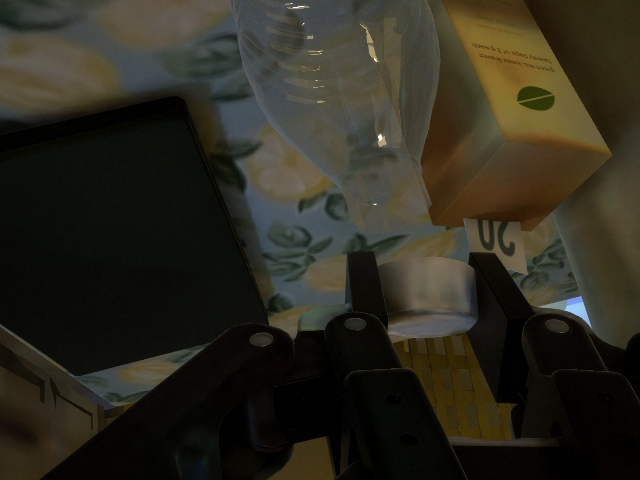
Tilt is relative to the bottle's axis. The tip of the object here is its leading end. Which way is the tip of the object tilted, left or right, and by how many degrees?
Right, 14 degrees

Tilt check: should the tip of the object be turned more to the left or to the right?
left

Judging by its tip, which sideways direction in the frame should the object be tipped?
Left

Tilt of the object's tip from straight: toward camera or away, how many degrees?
Toward, 5°

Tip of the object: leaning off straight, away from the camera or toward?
Toward

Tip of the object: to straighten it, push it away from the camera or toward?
Away

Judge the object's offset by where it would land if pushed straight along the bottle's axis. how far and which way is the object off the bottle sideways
2.5 mm right

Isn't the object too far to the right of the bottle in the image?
Yes

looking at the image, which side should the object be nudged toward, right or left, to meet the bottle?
left
